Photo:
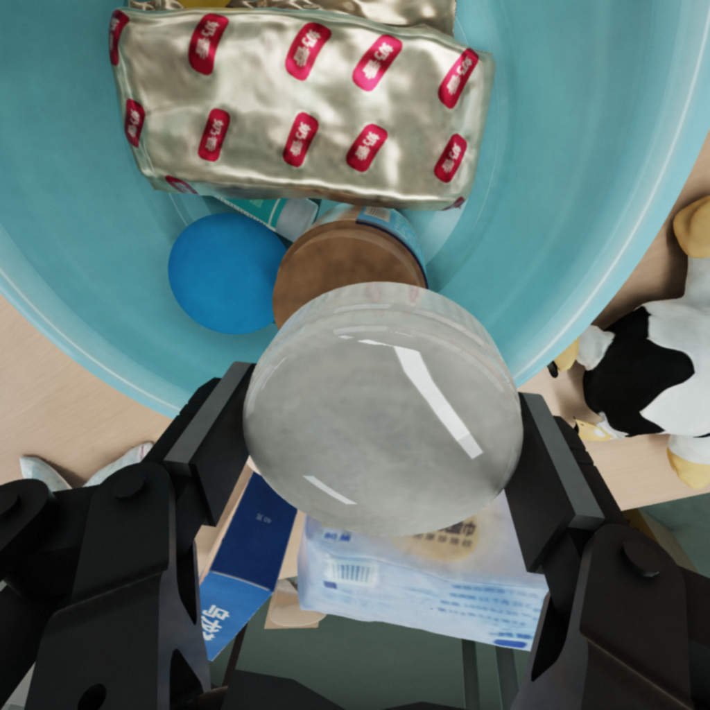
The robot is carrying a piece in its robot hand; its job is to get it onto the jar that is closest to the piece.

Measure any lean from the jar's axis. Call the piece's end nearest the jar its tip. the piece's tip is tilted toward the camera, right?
no

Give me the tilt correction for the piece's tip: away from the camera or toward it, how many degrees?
Toward the camera, 2.7°

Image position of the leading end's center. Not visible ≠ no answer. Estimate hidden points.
(380,395)

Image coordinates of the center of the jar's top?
(346,314)

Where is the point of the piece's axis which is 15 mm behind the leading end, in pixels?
(377,429)

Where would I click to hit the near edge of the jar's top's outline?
(358,237)

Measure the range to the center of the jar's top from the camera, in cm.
14.2 cm

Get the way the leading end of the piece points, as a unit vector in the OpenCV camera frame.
[0.12, -0.50, 0.86]

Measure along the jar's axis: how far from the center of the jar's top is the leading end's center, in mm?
46.1 mm

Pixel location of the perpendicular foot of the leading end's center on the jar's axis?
(323,382)

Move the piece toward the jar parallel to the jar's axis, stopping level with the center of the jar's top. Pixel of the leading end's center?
(387,324)
